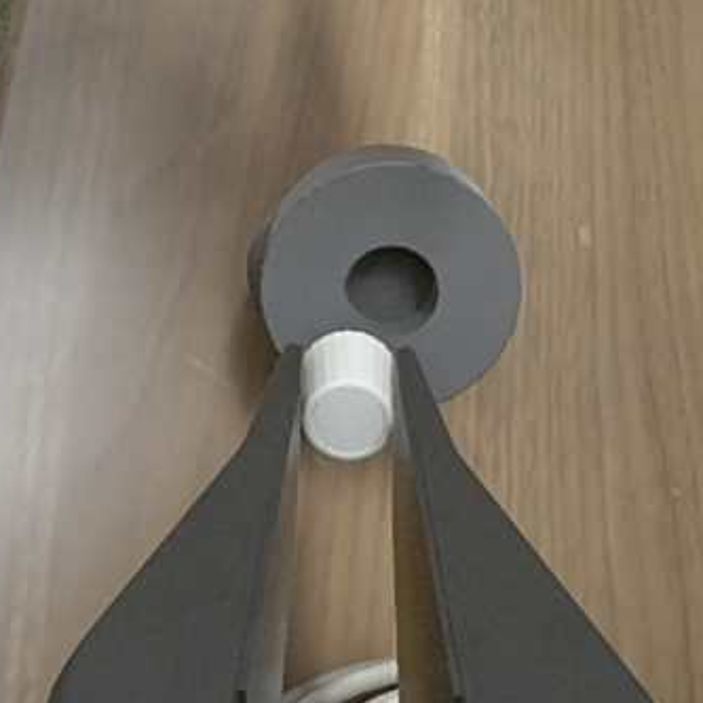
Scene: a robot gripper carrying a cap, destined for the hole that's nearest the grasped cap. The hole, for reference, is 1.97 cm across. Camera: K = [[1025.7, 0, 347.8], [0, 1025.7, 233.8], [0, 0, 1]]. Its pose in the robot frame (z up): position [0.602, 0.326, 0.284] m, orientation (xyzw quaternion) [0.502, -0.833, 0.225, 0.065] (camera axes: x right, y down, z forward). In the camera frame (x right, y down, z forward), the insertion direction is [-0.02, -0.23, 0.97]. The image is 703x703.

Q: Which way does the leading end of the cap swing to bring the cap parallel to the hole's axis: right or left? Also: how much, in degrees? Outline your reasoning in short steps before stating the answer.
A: Leading end at [348, 374]
10 mm back along its center line: [348, 401]
If it were straight, that would be at [349, 396]
The difference has a component of 1.4 px left
At about 6.06 px/mm, that's 1.4 / 6.06 = 0.2 mm
Its back end leans asin(0.2 / 10) = 1° that way, so its leading end points right
=> 1 deg left
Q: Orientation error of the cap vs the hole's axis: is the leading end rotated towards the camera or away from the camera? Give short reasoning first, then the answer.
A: If it were straight, the cap would be seen about 21° from end-on
It's seen about 26° from end-on
Its back end leans 26 - 21 = 5° away from the camera, so its leading end points towards the camera
=> Towards
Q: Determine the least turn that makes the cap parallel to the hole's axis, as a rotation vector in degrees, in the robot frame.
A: [3, 4, -1]
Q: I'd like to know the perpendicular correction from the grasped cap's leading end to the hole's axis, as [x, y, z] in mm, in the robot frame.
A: [-0.8, -9.0, 5.4]
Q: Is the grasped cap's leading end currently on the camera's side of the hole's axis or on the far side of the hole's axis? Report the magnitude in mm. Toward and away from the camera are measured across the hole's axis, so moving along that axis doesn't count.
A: 3.4 mm to the far side
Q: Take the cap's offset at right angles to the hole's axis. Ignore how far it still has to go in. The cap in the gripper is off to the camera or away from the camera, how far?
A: Away from the camera, 3.4 mm.
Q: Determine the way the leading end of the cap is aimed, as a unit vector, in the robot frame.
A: [0.38, -0.54, -0.75]
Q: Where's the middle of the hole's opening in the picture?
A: [391, 292]
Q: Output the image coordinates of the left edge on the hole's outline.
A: [343, 297]
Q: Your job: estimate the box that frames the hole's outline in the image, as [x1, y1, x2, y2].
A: [343, 245, 439, 337]
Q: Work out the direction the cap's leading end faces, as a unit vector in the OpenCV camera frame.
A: [0.00, -0.31, 0.95]
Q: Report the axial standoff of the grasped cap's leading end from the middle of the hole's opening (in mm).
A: 35.0
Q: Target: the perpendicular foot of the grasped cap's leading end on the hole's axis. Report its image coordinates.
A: [402, 349]
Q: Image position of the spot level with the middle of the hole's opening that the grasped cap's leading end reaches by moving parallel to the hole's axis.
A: [345, 313]
